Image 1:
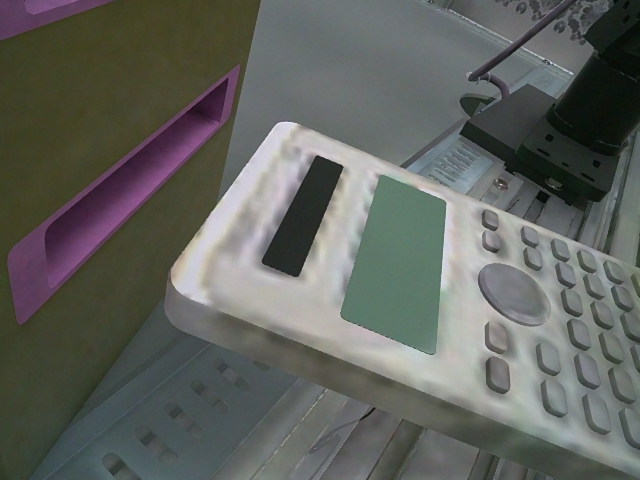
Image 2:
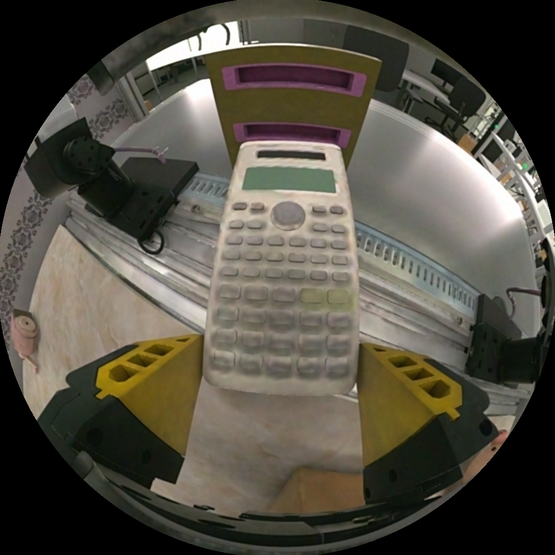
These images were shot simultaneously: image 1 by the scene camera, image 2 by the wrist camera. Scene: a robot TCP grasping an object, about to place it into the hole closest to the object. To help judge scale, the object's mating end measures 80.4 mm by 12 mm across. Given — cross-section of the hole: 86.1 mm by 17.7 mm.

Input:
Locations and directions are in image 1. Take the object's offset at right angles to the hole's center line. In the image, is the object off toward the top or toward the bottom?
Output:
Bottom
